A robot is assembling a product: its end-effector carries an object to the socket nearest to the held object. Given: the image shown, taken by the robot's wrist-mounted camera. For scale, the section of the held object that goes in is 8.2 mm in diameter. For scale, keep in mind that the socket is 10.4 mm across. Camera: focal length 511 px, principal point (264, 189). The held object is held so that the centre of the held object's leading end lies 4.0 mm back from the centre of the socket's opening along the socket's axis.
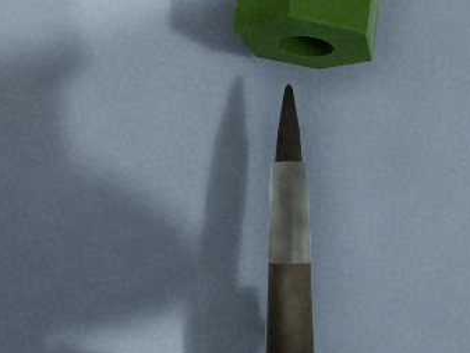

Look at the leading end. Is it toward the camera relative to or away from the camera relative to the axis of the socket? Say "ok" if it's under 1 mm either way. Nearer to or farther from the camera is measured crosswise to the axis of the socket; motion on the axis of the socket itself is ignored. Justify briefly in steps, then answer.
Leading end at (288, 83), socket at (305, 46)
Gap along the axis ≈ 4.0 mm
Pushed straight in, it lands at (290, 64)
Its miss has a component of 19.2 px away from the camera
Scale that way ≈ 1.65 px/mm
Offset = 19.2 / 1.65 = 11.6 mm
So: Away
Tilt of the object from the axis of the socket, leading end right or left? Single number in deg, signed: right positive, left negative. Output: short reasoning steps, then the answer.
Leading end at (288, 83)
50 mm back along its center line: (289, 328)
If it were straight, that would be at (257, 325)
The difference has a component of 32.2 px right
At about 4.99 px/mm, that's 32.2 / 4.99 = 6.5 mm
Its back end leans asin(6.5 / 50) = 7° that way, so its leading end points left
So: -7
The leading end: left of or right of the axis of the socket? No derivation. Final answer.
Left
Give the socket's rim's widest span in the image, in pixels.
57 px
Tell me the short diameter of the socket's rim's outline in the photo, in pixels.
19 px
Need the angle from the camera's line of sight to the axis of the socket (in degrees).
71°
